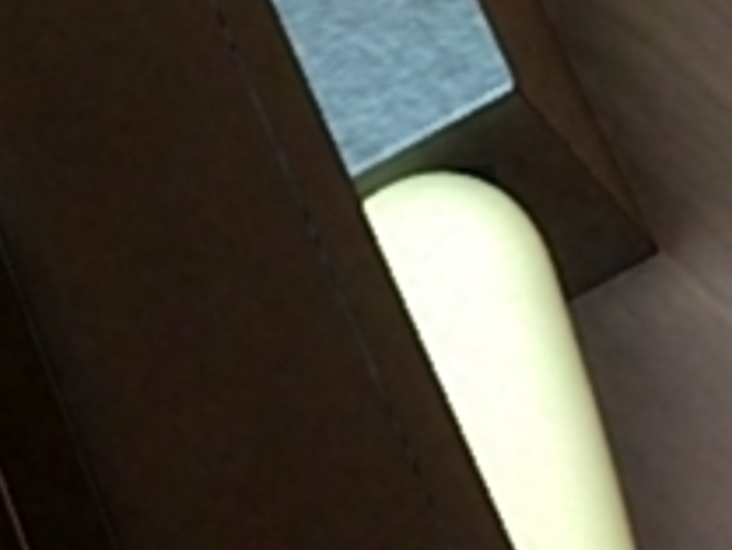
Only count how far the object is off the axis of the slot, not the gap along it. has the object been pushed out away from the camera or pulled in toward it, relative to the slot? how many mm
pulled in toward the camera, 6.3 mm
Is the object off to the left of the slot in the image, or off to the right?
It's off to the right.
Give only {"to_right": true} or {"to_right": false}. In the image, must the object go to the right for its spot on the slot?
{"to_right": false}
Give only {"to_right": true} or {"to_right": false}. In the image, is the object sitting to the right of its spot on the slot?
{"to_right": true}
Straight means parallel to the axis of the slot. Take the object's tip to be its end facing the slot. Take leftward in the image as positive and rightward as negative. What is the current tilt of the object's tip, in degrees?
-3°
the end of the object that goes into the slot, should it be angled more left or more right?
left
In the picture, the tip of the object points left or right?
right
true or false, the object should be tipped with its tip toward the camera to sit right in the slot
true
